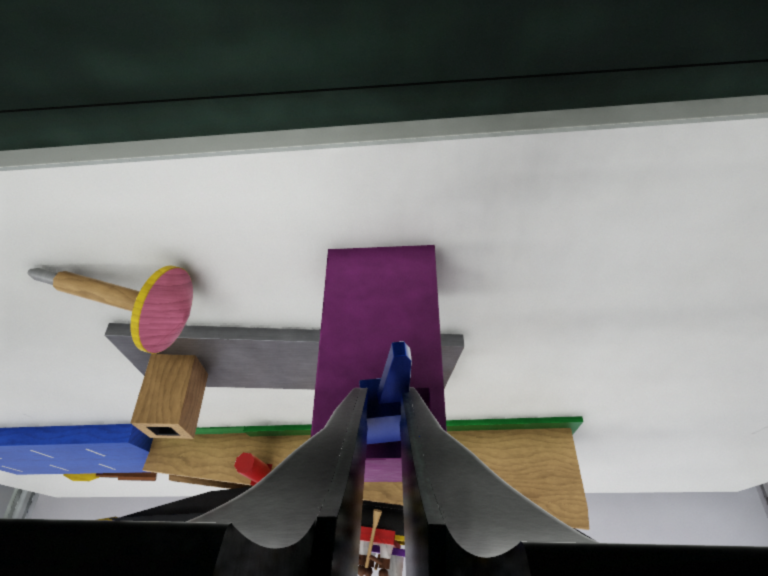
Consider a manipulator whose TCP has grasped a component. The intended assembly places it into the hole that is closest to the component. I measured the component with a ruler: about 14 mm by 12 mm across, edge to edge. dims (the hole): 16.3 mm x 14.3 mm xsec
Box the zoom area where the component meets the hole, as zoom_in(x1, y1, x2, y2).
zoom_in(300, 320, 470, 490)
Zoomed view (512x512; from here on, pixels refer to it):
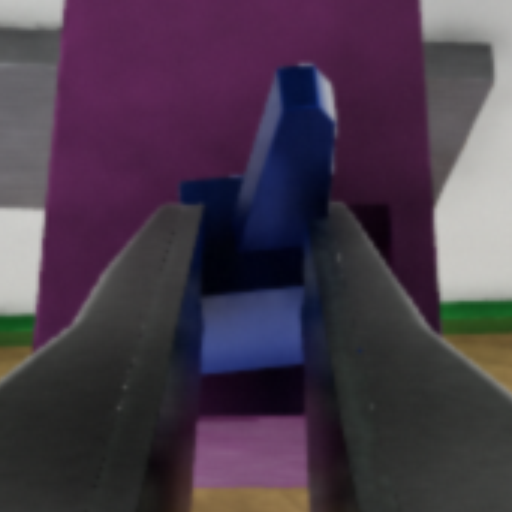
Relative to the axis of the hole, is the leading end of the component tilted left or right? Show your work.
Leading end at (257, 315)
50 mm back along its center line: (249, 133)
If it were straight, that would be at (213, 141)
The difference has a component of 37.3 px right
At about 11.95 px/mm, that's 37.3 / 11.95 = 3.1 mm
Its tail end leans asin(3.1 / 50) = 4° that way, so its leading end points left
Final answer: Left
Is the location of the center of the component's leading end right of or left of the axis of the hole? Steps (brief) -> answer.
Leading end at (257, 315), hole at (322, 264)
Gap along the axis ≈ 0.7 mm
Pushed straight in, it lands at (257, 317)
Its miss has a component of 73.0 px left
Scale that way ≈ 8.69 px/mm
Offset = 73.0 / 8.69 = 8.4 mm
Final answer: Left
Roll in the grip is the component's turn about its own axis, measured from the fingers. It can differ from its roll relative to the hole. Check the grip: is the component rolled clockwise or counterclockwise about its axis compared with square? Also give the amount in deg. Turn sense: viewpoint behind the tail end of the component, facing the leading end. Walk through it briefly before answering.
Across its leading end, its midline runs from (196, 321) to (318, 309)
Square in the fingers, that would run from (195, 314) to (319, 316)
So it's rolled about 7° counterclockwise
Final answer: Counterclockwise, 7°
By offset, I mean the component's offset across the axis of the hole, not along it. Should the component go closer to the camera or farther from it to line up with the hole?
Farther
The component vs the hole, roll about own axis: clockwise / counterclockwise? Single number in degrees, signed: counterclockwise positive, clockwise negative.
6
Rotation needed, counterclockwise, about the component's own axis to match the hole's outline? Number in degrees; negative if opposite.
-6
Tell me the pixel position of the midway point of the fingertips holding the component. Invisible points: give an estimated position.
(255, 169)
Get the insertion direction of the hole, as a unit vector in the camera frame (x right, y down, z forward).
[0.08, 0.54, 0.84]
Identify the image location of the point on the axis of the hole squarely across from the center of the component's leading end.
(322, 262)
